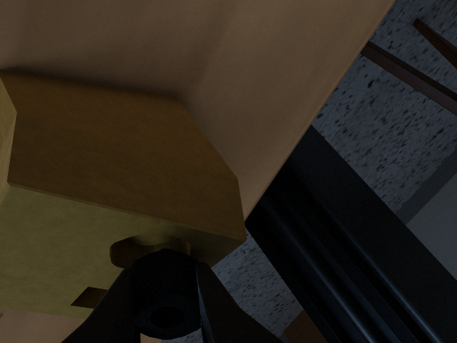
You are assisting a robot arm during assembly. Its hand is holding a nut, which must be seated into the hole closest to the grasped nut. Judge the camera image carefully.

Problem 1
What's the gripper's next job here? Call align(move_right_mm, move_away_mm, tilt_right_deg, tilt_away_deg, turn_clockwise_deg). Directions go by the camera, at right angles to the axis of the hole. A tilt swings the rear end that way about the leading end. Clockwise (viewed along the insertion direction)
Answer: align(-4.2, -3.2, 1, 16, 0)
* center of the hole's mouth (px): (150, 254)
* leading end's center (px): (165, 272)
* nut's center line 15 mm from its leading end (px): (167, 315)
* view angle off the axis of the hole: 62°
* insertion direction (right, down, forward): [-0.06, -0.83, 0.55]
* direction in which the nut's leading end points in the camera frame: [-0.05, -0.65, 0.76]
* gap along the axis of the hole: 4.5 mm
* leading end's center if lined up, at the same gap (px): (150, 268)
